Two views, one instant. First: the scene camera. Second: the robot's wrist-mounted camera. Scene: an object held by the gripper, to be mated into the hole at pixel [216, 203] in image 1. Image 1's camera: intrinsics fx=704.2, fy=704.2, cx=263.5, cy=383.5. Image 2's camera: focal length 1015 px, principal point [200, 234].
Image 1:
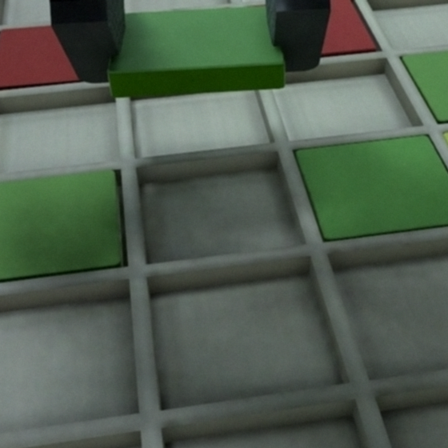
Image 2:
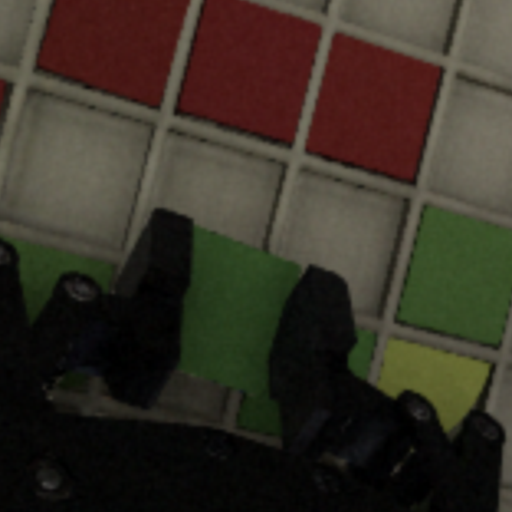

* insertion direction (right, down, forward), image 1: [0.02, 0.61, 0.79]
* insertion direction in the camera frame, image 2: [-0.24, -0.03, 0.97]
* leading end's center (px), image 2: [214, 309]
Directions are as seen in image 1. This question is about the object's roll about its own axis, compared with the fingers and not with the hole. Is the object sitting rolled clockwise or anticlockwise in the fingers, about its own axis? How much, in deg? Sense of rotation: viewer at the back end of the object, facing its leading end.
0°
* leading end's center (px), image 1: [198, 60]
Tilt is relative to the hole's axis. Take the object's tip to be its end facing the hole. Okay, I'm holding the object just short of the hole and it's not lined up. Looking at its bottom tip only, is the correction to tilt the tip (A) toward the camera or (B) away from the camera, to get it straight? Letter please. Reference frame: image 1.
B
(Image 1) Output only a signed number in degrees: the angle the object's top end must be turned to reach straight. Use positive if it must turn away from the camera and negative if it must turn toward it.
-7
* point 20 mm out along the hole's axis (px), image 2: [201, 363]
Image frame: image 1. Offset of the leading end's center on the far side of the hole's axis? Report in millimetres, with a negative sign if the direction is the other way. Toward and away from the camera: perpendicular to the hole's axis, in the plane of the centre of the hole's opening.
+10.4
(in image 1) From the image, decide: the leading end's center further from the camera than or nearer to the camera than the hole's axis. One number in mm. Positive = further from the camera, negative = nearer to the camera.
+10.4
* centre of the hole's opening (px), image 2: [177, 348]
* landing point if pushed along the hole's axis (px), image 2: [189, 298]
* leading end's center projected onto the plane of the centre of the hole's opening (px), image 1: [208, 168]
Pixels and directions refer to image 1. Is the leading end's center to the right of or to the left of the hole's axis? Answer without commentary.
left
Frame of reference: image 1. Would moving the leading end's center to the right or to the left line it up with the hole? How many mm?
right, 0.9 mm
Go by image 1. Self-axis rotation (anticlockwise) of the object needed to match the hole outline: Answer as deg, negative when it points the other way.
+5
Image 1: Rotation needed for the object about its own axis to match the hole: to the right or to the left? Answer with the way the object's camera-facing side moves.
right
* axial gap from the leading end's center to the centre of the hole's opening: 20.2 mm
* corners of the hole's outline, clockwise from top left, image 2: [132, 269], [254, 300], [222, 425], [98, 398]
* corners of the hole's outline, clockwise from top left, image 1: [135, 167], [278, 150], [307, 244], [144, 265]
